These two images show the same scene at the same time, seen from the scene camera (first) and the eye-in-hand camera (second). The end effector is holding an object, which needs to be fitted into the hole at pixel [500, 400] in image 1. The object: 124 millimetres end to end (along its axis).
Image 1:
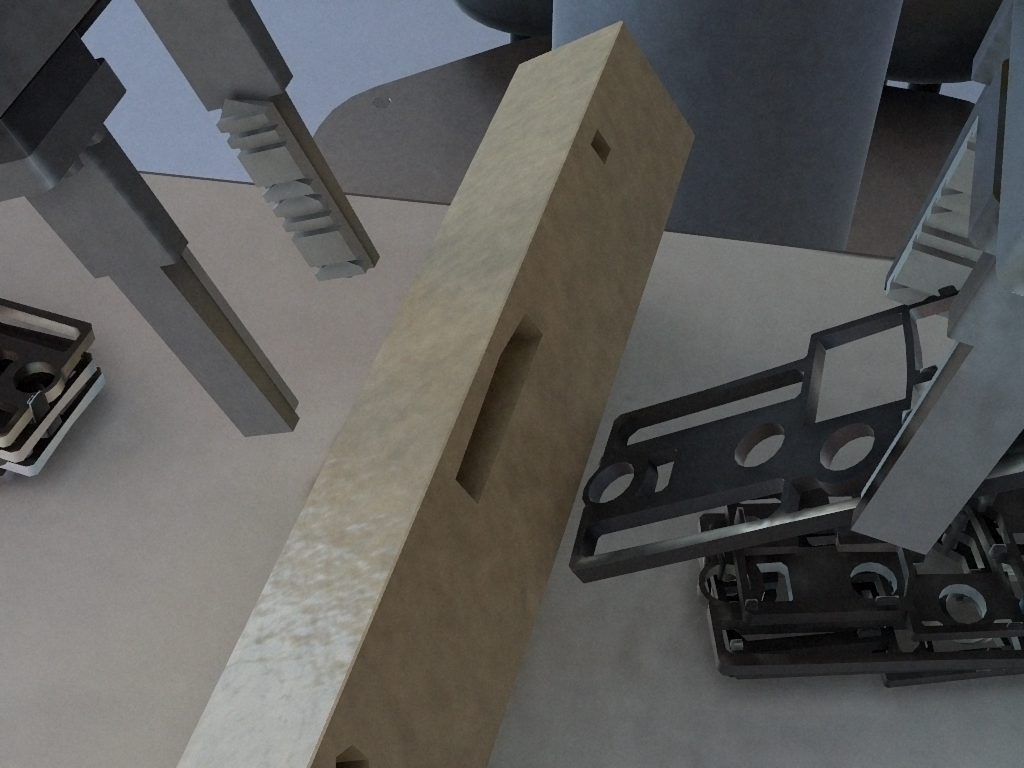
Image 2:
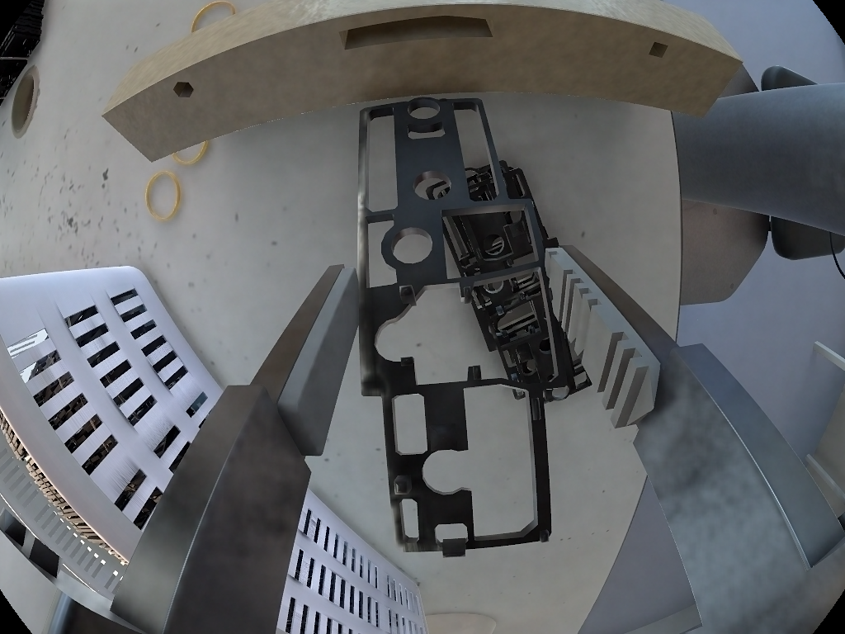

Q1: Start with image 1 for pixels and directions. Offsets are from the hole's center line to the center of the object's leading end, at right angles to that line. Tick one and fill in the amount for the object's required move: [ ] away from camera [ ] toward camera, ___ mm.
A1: Toward camera, 16 mm

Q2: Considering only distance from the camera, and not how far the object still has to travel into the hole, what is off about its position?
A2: It is too far from the camera

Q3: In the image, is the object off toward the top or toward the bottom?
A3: Bottom

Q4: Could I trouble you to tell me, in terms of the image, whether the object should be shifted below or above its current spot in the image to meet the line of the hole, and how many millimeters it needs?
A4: Above, 21 mm

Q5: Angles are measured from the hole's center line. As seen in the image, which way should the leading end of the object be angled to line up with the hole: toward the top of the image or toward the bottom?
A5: top
